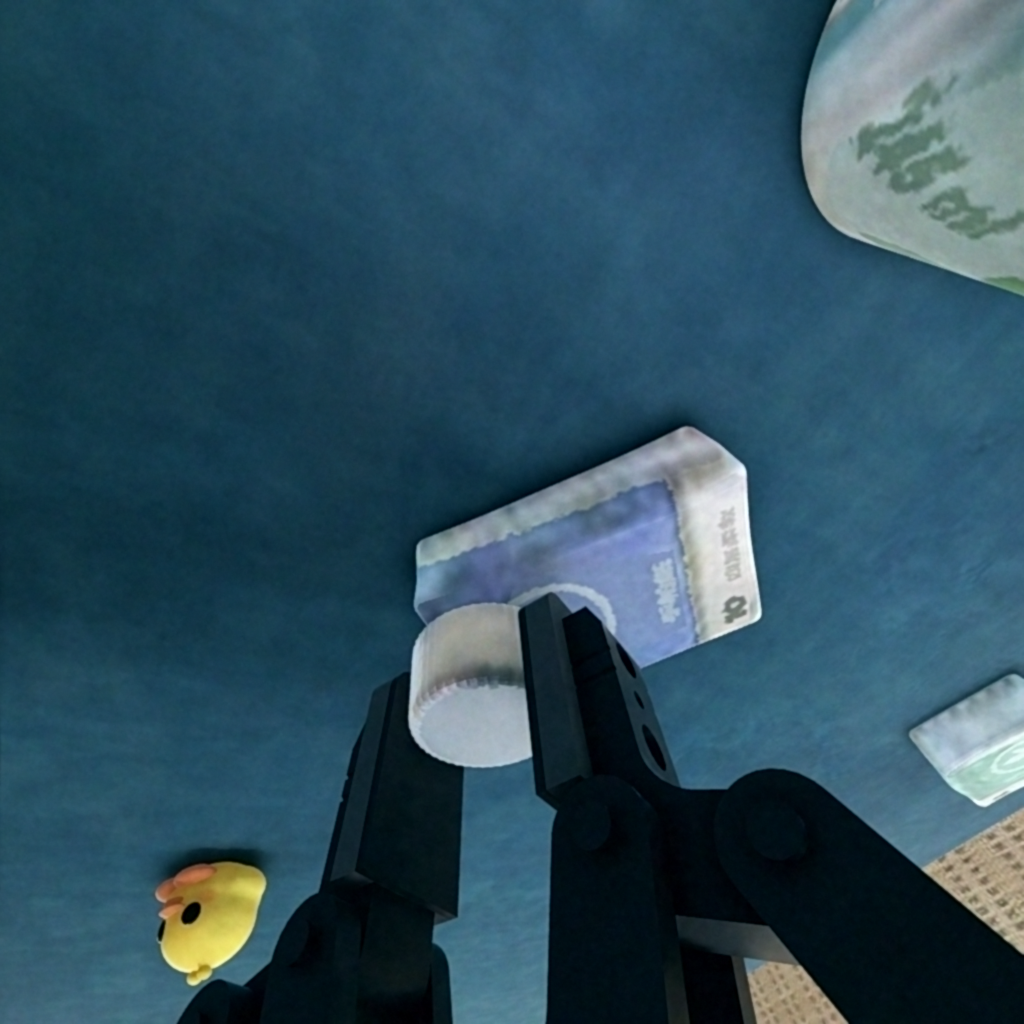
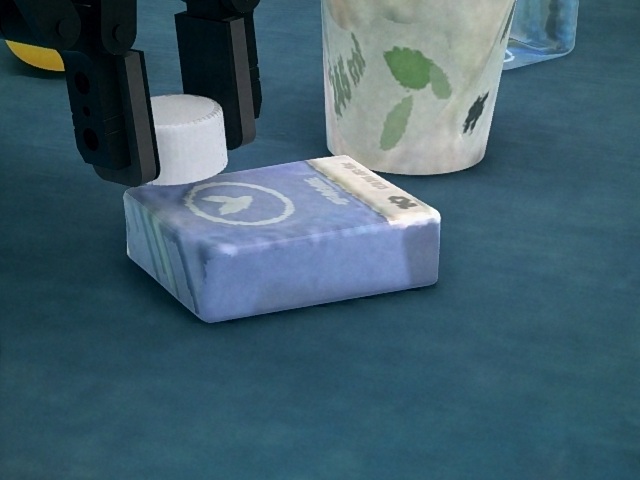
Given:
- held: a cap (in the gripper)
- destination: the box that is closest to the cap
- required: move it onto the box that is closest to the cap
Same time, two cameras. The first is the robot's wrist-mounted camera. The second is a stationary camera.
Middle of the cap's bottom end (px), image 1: (485, 653)
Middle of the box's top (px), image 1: (605, 618)
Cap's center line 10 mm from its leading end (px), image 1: (488, 694)
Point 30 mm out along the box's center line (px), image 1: (659, 735)
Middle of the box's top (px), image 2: (280, 198)
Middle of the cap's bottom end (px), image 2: (174, 166)
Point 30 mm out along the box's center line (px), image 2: (284, 97)
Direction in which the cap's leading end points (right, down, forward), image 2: [0.06, 0.92, 0.38]
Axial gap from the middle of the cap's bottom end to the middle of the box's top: 8.3 mm
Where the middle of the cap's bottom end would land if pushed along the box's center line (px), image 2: (174, 194)
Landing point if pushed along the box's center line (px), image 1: (480, 623)
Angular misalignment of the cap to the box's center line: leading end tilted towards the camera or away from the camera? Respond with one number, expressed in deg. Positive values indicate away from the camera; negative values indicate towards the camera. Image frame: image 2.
0.4
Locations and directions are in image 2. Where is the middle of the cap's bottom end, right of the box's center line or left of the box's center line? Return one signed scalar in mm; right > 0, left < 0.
-29.9
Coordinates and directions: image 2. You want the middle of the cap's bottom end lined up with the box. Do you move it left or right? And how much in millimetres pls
29.9 mm right
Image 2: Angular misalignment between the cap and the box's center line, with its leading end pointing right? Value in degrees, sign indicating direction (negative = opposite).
6.2
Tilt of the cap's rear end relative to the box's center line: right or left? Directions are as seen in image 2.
Left
